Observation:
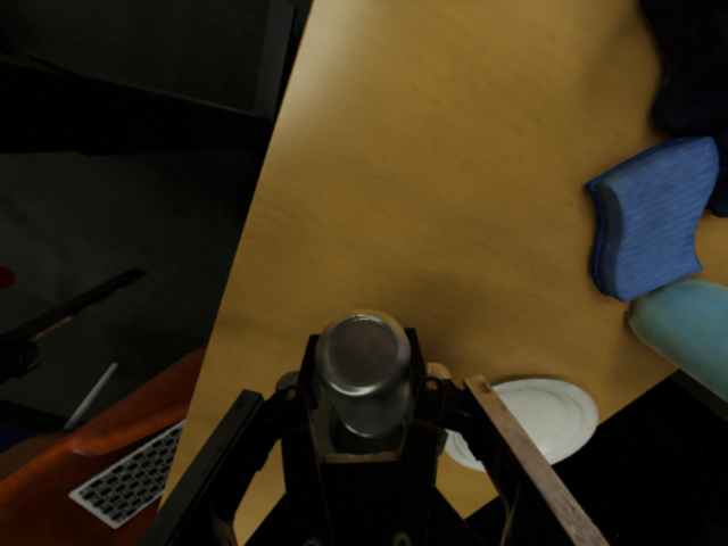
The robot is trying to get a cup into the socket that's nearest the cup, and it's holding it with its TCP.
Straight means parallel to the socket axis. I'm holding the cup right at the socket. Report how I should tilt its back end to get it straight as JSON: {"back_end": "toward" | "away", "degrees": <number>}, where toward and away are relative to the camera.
{"back_end": "away", "degrees": 6}
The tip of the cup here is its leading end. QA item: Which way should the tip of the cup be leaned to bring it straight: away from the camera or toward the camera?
The tip should be leaned 6° toward the camera.
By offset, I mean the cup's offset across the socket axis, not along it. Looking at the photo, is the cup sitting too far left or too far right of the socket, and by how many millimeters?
Too far right, 9 mm
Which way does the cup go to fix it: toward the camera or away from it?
Toward the camera, 12 mm.
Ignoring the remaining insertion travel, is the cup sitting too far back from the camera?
Yes.
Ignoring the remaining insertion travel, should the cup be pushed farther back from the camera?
No.
